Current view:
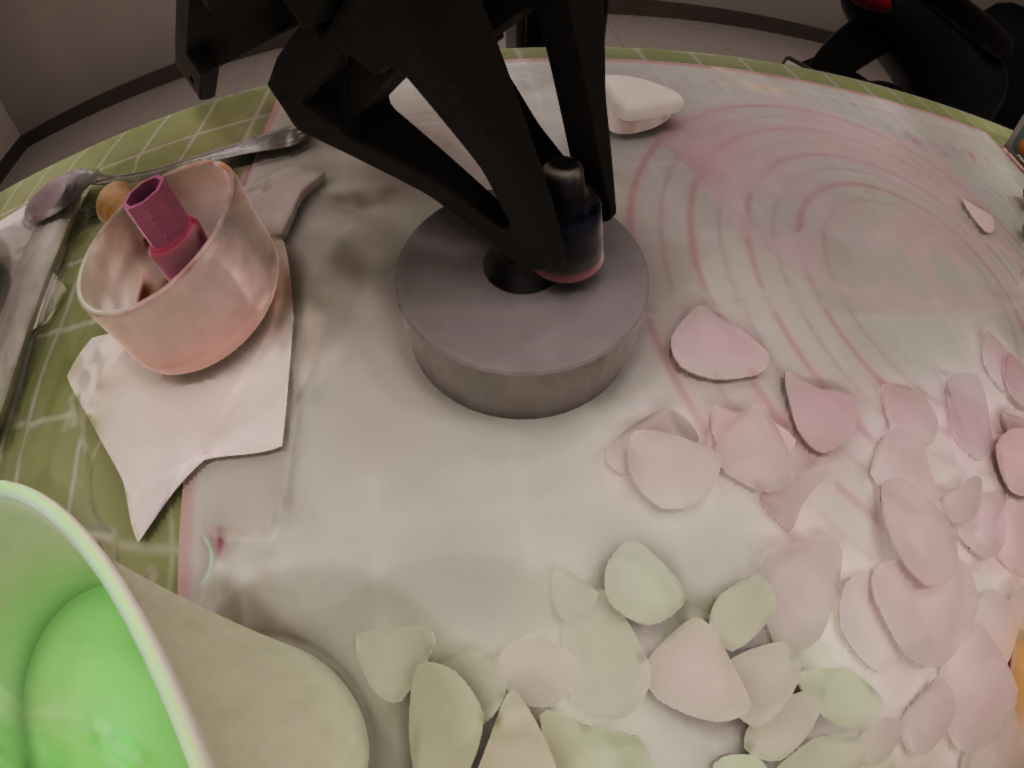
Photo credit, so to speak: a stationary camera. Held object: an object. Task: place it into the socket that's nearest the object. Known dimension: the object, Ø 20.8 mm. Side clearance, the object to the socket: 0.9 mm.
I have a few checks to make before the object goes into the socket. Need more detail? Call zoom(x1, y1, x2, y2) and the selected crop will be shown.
zoom(450, 70, 750, 370)
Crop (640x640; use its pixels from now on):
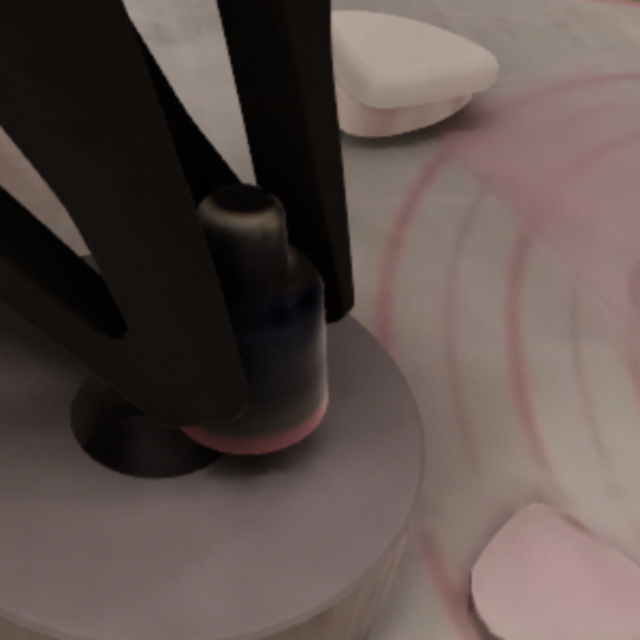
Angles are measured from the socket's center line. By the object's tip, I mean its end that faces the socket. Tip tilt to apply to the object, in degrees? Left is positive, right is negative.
+6°
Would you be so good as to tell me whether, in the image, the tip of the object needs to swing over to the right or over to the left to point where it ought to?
It needs to swing 6° over to the left.
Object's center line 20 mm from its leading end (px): (243, 280)
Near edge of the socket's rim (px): (147, 478)
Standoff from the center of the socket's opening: 4 mm
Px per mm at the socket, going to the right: 7.5
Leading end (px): (248, 398)
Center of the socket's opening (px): (154, 413)
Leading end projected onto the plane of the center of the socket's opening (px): (245, 419)
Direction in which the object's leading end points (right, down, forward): [0.10, 0.51, 0.85]
